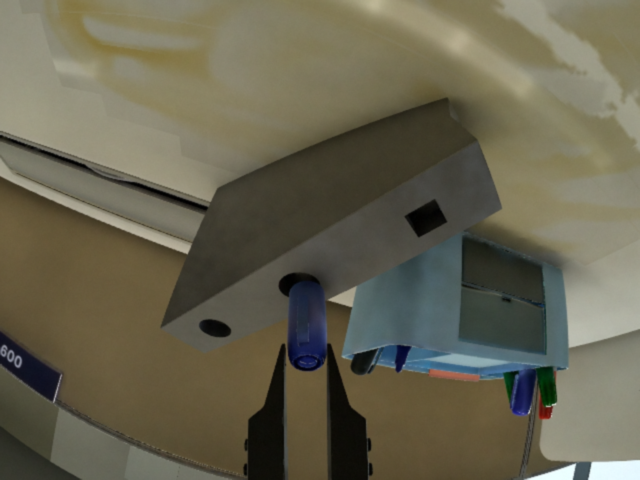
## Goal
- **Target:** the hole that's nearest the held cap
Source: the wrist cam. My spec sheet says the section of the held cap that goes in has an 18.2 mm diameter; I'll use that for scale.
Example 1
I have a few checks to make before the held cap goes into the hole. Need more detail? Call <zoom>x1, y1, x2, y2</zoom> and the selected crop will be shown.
<zoom>210, 240, 390, 420</zoom>
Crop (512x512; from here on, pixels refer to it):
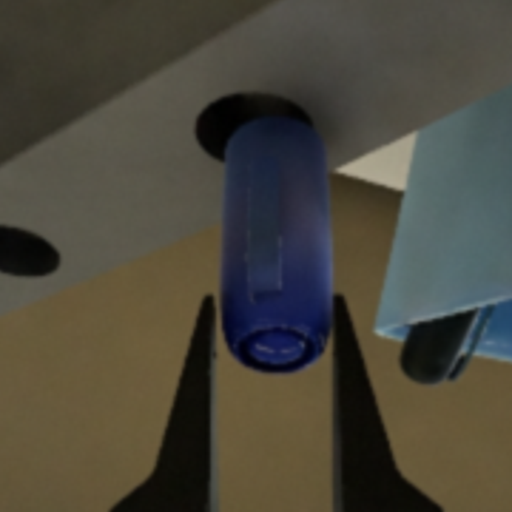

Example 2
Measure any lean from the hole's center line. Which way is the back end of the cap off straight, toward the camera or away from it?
Toward the camera, by 10°.

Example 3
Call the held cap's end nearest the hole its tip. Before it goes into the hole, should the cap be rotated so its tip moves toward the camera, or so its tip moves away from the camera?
It should be rotated so its tip moves toward the camera.

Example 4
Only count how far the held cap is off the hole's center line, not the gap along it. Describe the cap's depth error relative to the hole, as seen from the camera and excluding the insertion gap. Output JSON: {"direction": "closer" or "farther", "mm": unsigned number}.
{"direction": "farther", "mm": 2.0}

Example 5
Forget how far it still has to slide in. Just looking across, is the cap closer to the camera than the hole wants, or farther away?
farther away
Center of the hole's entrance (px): (254, 133)
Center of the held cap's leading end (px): (276, 152)
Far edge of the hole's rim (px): (254, 169)
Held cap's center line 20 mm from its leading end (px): (276, 232)
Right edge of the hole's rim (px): (314, 134)
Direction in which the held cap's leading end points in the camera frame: [-0.03, -0.52, 0.86]
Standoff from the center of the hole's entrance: 2.8 mm
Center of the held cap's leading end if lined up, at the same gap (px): (254, 145)
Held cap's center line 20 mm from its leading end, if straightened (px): (274, 245)
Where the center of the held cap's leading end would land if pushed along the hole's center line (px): (276, 140)
